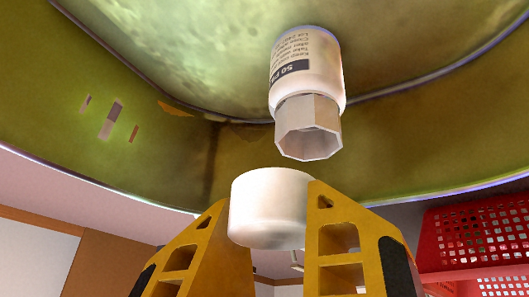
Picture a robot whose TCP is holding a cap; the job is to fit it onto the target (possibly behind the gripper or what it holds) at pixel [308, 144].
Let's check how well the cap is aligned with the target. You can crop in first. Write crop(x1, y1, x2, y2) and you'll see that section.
crop(150, 30, 380, 260)
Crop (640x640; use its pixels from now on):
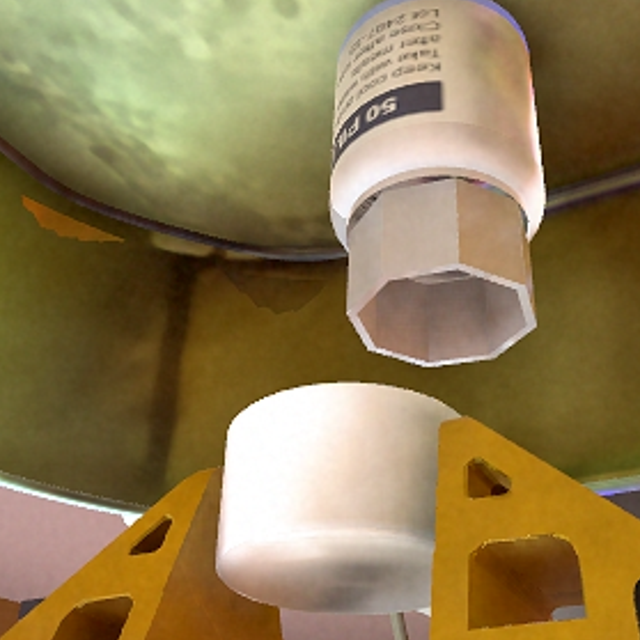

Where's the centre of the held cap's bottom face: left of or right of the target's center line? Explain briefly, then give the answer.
Leading end at [349, 442], target at [441, 320]
Gap along the axis ≈ 21.2 mm
Pushed straight on, it lands at [353, 317]
Its miss has a component of 88.0 px left
Scale that way ≈ 6.49 px/mm
Offset = 88.0 / 6.49 = 13.6 mm
Final answer: Left

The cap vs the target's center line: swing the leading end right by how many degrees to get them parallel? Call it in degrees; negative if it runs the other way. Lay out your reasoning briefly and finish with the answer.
Leading end at [349, 442]
10 mm back along its center line: [349, 508]
If it were straight, that would be at [347, 509]
The difference has a component of 2.0 px right
At about 7.37 px/mm, that's 2.0 / 7.37 = 0.3 mm
Its tail end leans asin(0.3 / 10) = 2° that way, so its leading end points left
Final answer: +2

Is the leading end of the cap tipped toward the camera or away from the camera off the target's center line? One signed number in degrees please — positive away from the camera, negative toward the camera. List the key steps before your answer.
If it were straight, the cap would be seen about 65° from end-on
It's seen about 64° from end-on
Its tail end leans 65 - 64 = 1° toward the camera, so its leading end points away from the camera
Final answer: +1

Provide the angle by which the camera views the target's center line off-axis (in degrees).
57 deg

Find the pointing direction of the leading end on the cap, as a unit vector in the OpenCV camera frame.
[0.02, -0.83, 0.55]
